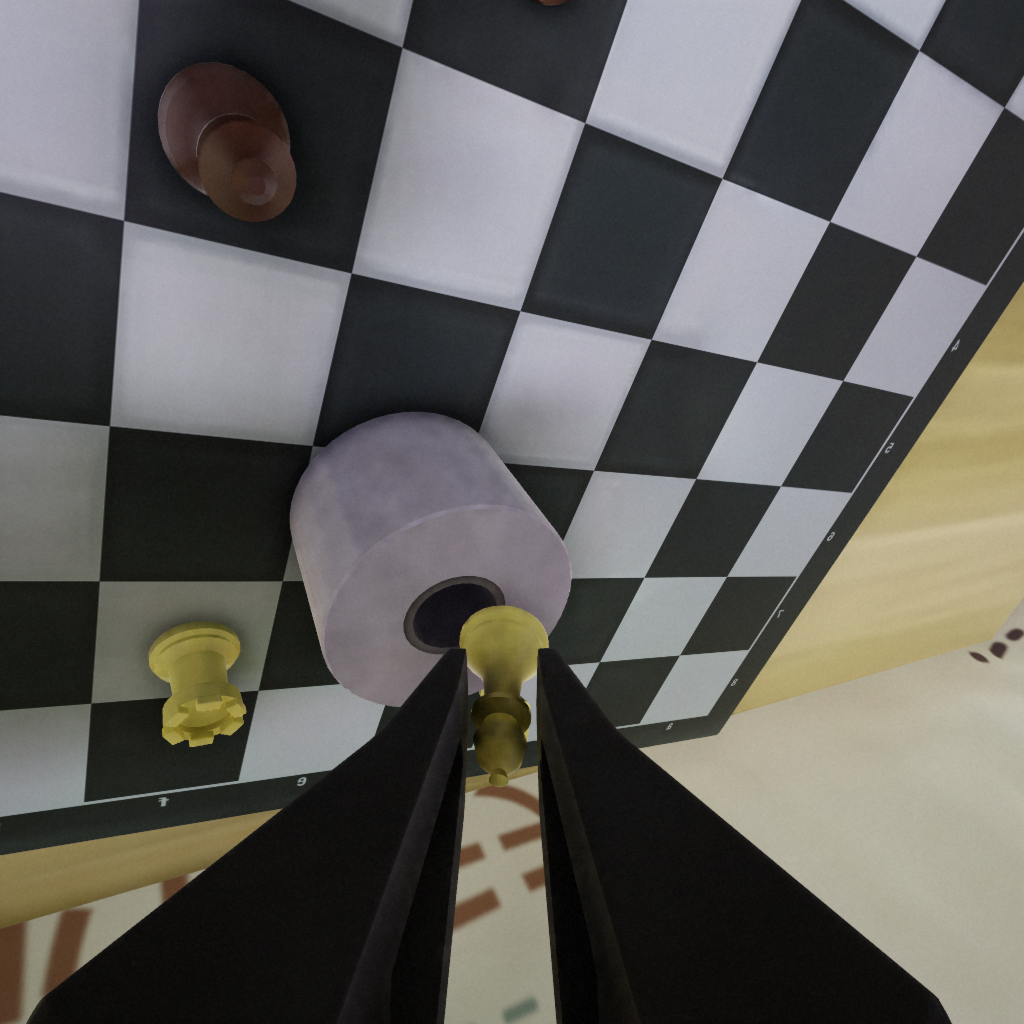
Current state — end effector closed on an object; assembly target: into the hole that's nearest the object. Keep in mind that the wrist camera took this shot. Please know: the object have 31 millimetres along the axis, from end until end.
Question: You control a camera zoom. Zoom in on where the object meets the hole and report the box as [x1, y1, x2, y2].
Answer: [370, 490, 710, 830]
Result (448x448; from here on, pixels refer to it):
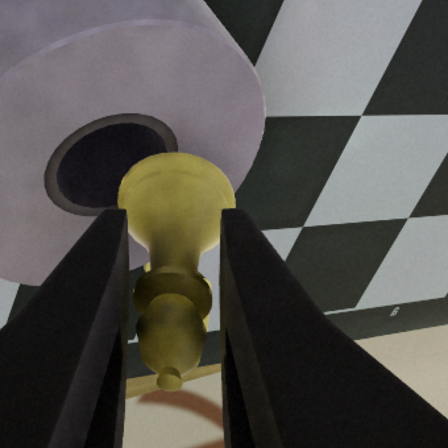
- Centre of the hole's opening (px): (113, 166)
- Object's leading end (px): (176, 196)
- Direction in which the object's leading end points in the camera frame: [-0.01, -0.50, 0.87]
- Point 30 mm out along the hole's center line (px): (193, 327)
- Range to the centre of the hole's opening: 13.4 cm
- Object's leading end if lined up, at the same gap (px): (135, 211)
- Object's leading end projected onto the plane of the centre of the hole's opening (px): (152, 153)

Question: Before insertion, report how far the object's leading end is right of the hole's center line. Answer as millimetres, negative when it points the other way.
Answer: 6.2

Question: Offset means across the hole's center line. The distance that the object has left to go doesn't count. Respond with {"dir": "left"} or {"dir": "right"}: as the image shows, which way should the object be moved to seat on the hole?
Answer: {"dir": "left"}

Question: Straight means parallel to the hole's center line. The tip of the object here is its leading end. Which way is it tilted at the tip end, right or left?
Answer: right

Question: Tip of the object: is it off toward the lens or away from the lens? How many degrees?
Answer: Away from the lens, 14.2°

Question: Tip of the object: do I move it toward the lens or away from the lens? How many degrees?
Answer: Toward the lens, 14.2°
